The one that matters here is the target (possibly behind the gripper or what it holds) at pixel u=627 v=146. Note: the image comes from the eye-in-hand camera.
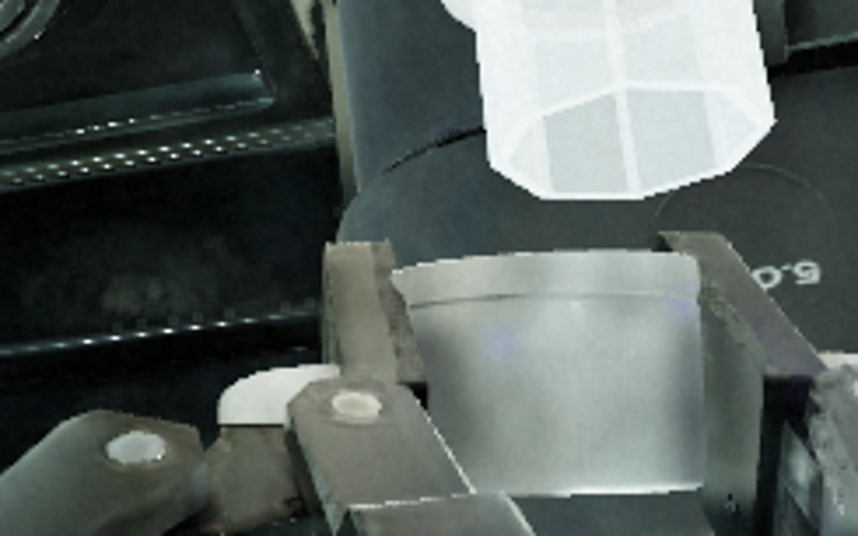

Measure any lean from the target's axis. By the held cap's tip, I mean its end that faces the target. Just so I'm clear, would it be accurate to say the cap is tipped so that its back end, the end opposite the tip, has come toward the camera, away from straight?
No
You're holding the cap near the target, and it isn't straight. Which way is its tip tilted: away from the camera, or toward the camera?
toward
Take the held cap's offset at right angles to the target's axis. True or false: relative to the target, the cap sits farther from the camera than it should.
True
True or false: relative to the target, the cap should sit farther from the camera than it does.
False
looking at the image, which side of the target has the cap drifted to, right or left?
left
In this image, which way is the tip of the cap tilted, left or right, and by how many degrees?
Right, 3.8 degrees
